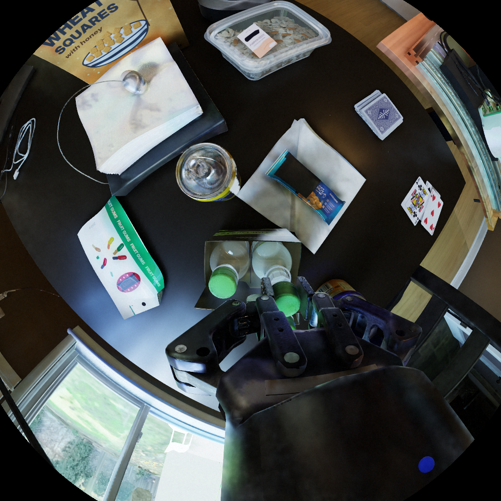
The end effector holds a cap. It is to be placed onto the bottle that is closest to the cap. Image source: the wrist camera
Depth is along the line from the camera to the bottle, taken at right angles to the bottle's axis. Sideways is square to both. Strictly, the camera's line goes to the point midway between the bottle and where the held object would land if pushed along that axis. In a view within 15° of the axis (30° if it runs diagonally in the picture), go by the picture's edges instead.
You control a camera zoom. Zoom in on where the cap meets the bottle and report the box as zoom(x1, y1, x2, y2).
zoom(230, 240, 330, 340)
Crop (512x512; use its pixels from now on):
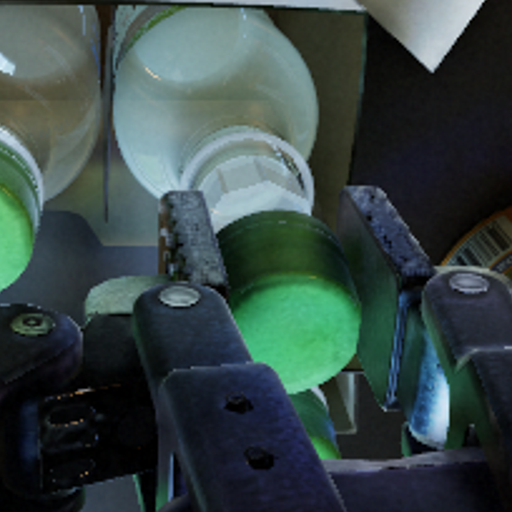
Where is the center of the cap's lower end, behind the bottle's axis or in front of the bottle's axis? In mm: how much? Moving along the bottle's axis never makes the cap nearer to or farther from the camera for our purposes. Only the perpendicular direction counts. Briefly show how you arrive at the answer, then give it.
Leading end at [270, 274], bottle at [259, 236]
Gap along the axis ≈ 8.6 mm
Pushed straight on, it lands at [262, 252]
Its miss has a component of 16.2 px away from the viewer
Scale that way ≈ 5.1 px/mm
Offset = 16.2 / 5.1 = 3.2 mm
Answer: 3.2 mm behind
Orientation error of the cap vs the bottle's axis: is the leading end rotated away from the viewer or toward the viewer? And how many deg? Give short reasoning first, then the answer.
If it were straight, the cap would be seen about 28° from end-on
It's seen about 36° from end-on
Its tail end leans 36 - 28 = 8° away from the viewer, so its leading end points toward the viewer
Answer: 8° toward
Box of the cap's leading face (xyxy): [193, 208, 345, 334]
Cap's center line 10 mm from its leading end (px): [279, 309]
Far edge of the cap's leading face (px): [289, 329]
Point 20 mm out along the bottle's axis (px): [277, 288]
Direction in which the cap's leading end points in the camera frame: [-0.01, -0.39, 0.92]
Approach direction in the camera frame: [-0.01, -0.25, 0.97]
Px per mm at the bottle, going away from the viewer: 5.1
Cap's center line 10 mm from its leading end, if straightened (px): [279, 301]
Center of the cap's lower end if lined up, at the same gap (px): [266, 257]
